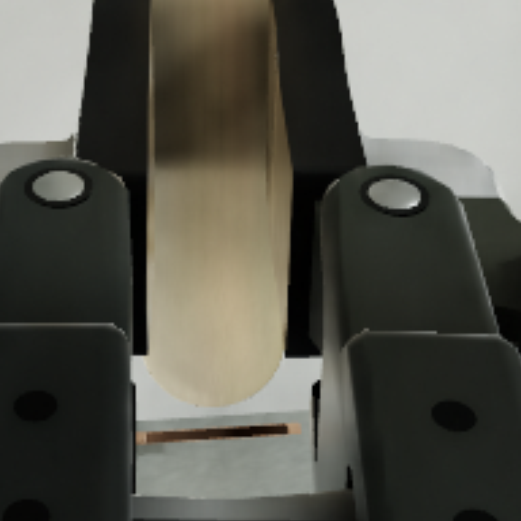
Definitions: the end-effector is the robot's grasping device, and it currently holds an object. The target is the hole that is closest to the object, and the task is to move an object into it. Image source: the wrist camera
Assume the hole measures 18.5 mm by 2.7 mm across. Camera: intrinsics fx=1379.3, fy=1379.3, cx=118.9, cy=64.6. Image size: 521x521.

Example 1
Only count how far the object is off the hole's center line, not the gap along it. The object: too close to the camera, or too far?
Too close
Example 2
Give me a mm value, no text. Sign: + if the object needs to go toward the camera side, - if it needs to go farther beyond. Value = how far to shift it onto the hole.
-5.2
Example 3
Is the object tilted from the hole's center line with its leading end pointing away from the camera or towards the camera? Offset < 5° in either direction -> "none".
none
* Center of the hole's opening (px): (216, 433)
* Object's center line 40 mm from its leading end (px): (212, 94)
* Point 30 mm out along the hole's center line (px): (199, 213)
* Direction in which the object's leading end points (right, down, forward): [0.01, 0.97, 0.26]
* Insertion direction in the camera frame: [0.09, 0.97, 0.23]
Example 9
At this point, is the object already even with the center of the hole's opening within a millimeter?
No
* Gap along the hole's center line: 6.8 mm
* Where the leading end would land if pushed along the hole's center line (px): (215, 454)
